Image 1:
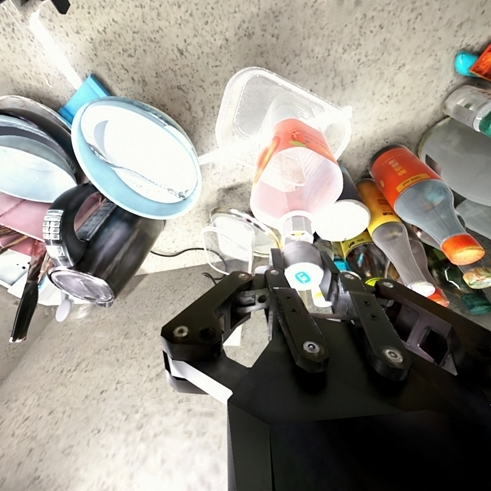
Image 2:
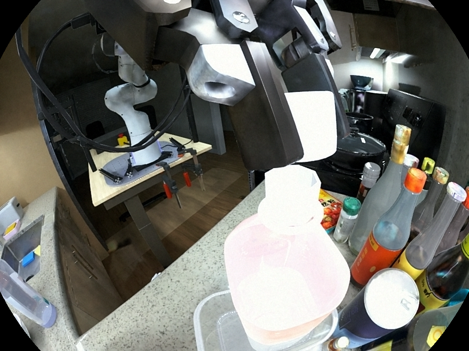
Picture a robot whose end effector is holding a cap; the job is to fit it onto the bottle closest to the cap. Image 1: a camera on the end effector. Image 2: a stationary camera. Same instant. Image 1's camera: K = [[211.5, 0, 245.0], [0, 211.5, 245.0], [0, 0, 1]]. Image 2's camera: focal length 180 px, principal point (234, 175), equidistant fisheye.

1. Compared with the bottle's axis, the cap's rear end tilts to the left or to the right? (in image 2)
left
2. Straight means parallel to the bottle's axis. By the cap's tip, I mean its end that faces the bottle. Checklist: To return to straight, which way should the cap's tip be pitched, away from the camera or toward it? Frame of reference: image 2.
The tip should be pitched 4.7° away from the camera.
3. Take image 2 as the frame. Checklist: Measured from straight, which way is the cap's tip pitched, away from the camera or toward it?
The tip is pitched 4.7° toward the camera.
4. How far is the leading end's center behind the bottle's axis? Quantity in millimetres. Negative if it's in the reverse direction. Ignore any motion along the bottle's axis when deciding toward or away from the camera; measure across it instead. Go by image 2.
-0.8
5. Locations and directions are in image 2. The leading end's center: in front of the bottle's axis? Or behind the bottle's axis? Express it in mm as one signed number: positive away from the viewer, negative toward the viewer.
-0.8
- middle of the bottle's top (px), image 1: (297, 241)
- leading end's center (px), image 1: (298, 256)
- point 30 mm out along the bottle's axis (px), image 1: (300, 271)
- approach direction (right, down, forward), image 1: [0.10, -0.71, 0.69]
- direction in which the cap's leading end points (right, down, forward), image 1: [0.07, -0.65, 0.76]
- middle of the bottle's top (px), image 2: (292, 177)
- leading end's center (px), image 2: (296, 148)
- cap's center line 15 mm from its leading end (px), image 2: (294, 111)
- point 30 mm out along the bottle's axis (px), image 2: (292, 108)
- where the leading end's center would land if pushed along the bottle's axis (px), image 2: (295, 178)
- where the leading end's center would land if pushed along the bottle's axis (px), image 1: (297, 243)
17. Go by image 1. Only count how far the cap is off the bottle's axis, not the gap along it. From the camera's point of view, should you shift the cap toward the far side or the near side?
The near side
